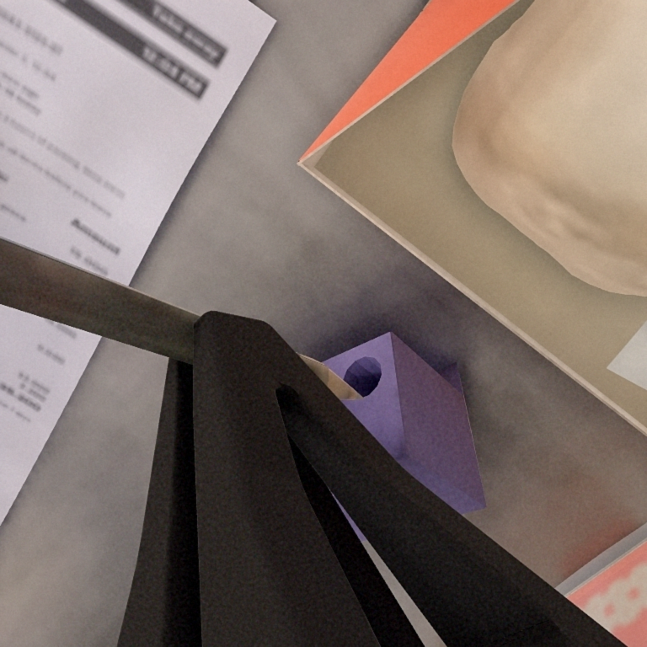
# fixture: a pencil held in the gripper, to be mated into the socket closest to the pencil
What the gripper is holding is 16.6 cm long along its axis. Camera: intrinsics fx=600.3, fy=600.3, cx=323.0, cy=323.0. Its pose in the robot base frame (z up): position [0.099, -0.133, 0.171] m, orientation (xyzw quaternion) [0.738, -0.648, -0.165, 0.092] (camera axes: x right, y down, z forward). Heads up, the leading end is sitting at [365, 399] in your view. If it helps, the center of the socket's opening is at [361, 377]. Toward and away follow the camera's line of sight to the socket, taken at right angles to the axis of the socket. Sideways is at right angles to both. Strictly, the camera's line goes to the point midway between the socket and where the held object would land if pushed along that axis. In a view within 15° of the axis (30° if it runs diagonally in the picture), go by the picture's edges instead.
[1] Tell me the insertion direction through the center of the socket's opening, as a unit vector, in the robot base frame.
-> [-0.61, -0.60, -0.51]
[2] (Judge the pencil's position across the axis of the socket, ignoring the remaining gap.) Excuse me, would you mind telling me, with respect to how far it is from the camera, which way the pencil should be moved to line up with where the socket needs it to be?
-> Farther from the camera
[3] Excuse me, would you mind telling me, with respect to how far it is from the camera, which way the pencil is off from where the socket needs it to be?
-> Too near the camera
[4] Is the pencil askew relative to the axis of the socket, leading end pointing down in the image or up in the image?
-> Up
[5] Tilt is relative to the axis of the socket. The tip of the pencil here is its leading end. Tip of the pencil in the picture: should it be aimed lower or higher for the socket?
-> lower
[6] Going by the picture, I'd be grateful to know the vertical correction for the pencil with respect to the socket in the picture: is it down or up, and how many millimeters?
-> Up, 3.3 mm
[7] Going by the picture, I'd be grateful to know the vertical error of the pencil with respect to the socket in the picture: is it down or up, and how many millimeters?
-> Down, 3.3 mm
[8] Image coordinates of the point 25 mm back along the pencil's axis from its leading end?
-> [280, 369]
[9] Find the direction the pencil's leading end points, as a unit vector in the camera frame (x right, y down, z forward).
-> [0.65, 0.30, 0.69]
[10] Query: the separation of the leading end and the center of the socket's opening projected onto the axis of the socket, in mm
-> 6.0
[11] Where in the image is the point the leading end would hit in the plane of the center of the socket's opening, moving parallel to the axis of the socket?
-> [380, 410]
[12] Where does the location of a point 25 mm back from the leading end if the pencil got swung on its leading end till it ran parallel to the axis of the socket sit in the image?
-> [289, 345]
